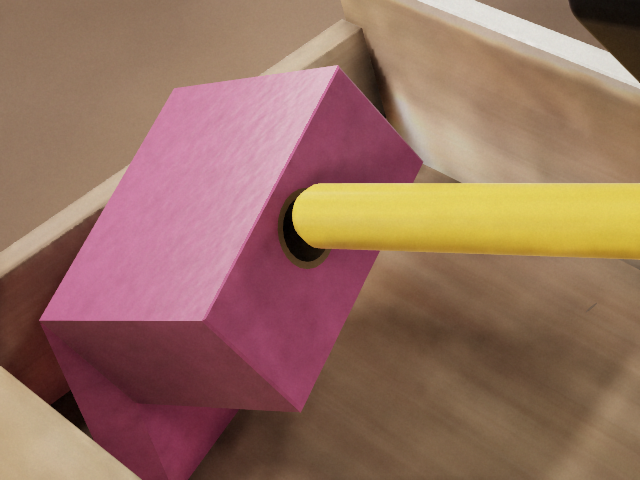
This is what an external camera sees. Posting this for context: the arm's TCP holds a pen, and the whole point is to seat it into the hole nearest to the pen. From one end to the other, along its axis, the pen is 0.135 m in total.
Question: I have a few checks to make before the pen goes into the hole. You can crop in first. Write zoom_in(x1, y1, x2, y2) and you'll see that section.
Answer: zoom_in(210, 70, 520, 380)
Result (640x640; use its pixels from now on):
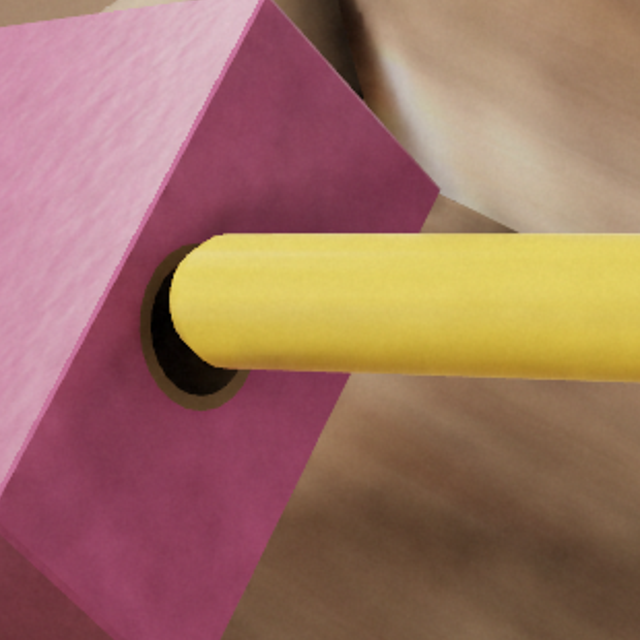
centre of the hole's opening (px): (200, 327)
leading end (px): (206, 300)
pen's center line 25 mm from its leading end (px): (377, 301)
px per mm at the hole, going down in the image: 8.9
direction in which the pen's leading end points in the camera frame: [-0.73, -0.02, 0.68]
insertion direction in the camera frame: [-0.70, 0.03, 0.71]
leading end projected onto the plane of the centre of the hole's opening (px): (162, 302)
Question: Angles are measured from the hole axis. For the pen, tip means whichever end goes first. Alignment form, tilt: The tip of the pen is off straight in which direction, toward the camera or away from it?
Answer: The tip is off straight by 2° toward the camera.
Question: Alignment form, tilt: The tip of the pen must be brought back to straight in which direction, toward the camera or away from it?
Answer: The tip must be brought back 2° away from the camera.
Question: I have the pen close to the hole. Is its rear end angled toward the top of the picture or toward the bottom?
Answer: Bottom
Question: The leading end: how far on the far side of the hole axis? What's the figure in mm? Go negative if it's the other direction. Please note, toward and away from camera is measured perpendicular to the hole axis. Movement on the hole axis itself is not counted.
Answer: -5.7
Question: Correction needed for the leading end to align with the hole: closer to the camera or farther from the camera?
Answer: farther
